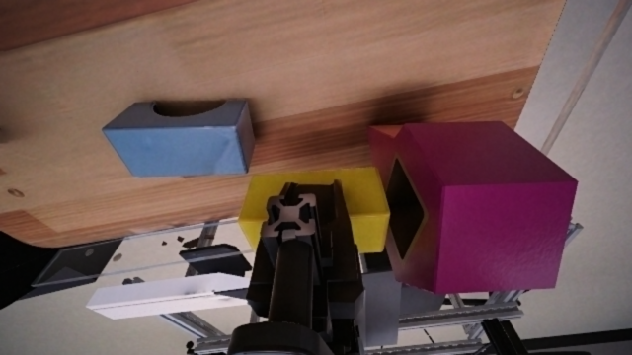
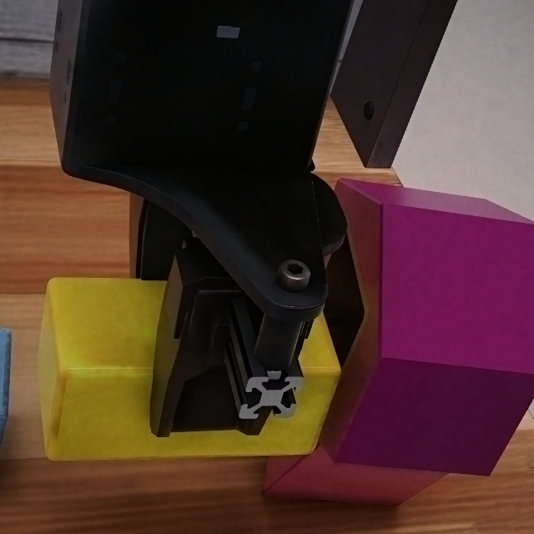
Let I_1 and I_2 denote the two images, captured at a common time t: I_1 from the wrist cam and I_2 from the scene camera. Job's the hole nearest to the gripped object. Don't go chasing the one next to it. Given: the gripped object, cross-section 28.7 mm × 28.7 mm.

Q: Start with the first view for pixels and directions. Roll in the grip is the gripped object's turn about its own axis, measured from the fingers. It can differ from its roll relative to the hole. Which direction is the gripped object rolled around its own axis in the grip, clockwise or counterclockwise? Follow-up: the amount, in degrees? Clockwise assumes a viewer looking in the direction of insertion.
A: Clockwise, 2 degrees
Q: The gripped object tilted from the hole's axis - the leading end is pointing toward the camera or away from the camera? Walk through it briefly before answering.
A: If it were straight, the gripped object would be seen about 73° from end-on
It's seen about 79° from end-on
Its tail end leans 79 - 73 = 6° away from the camera, so its leading end points toward the camera
So: Toward
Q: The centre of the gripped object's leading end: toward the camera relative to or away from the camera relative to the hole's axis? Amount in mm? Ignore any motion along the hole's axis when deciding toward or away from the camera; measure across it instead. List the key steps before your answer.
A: The first view: leading end at (381, 209), hole at (399, 208)
The second view: leading end at (315, 367), hole at (334, 314)
Let g be the gap along the axis, d the offset away from the first view's camera, and s the offset downward in the first view
s ≈ 0.0 mm
In the first view it looks 7.8 mm out along the axis: 0.93 g + 0.36 d = 7.8
In the second view it looks 12.3 mm across the axis (down is positive): 0.99 d - 0.14 s = 12.3
Solving: g = 3.6 mm, d = 12.4 mm
So: Away, 12.4 mm
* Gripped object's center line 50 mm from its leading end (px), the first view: (274, 214)
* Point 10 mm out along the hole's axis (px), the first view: (374, 209)
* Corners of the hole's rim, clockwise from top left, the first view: (396, 156), (425, 214), (402, 261), (382, 204)
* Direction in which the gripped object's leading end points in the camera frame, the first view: [1.00, -0.06, -0.08]
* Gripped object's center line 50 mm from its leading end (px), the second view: (94, 368)
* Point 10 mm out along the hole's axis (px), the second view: (292, 309)
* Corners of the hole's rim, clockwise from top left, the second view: (344, 221), (365, 314), (324, 409), (307, 315)
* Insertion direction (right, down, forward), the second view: [0.96, 0.12, 0.25]
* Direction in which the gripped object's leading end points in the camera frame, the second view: [0.96, 0.01, 0.28]
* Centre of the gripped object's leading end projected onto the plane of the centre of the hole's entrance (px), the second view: (330, 368)
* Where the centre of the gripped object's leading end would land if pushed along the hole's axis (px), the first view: (389, 208)
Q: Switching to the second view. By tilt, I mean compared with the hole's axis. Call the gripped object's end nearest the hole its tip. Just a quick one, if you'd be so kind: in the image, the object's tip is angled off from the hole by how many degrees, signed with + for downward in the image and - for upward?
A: -6°
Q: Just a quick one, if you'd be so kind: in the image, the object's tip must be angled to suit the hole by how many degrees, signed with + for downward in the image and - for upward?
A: +6°
